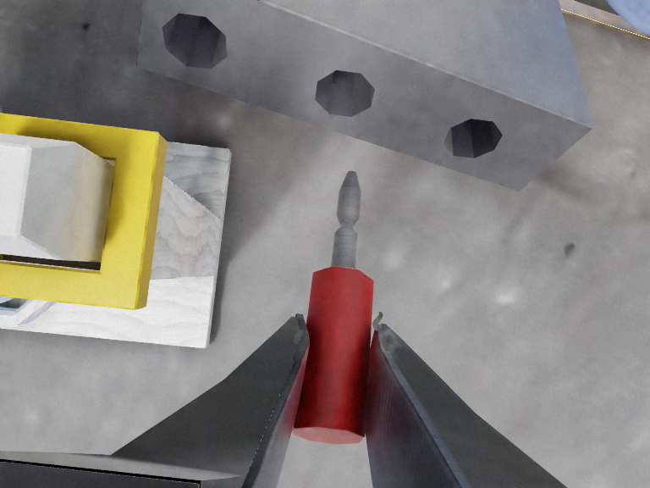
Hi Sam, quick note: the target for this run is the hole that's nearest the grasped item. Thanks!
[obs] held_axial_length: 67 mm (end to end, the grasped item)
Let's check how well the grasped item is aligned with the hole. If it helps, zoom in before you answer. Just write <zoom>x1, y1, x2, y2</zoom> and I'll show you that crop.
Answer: <zoom>190, 20, 550, 380</zoom>
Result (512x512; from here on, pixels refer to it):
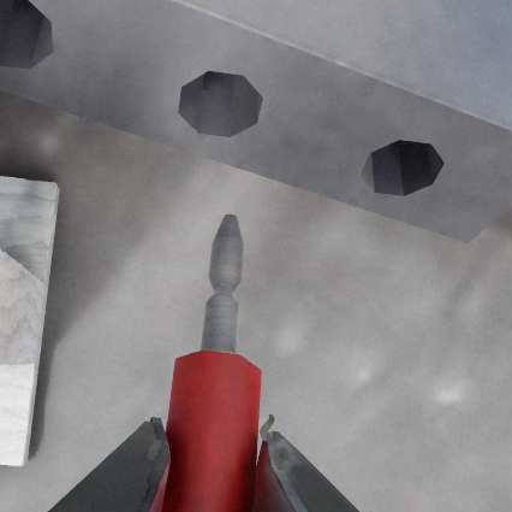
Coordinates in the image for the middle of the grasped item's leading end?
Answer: (230, 217)
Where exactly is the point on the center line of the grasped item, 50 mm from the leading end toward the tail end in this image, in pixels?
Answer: (206, 475)
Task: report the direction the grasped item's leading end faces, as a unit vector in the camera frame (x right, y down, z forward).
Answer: [0.10, -0.85, 0.52]
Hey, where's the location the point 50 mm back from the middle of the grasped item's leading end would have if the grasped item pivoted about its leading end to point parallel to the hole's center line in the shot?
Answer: (217, 474)
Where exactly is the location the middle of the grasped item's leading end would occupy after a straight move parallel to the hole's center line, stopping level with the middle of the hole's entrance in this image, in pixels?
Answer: (233, 148)
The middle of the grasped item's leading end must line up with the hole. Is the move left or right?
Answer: left
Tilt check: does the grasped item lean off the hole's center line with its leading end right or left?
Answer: right
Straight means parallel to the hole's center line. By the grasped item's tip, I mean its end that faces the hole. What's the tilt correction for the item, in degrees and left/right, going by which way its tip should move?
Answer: 2° left
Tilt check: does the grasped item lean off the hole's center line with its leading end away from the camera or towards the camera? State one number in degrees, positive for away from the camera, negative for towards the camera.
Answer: -1
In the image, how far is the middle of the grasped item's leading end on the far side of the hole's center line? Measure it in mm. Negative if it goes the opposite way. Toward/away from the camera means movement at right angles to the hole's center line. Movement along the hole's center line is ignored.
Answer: 11
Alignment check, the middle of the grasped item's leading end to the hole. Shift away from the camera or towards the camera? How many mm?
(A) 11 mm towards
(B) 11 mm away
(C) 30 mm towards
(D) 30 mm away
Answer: A
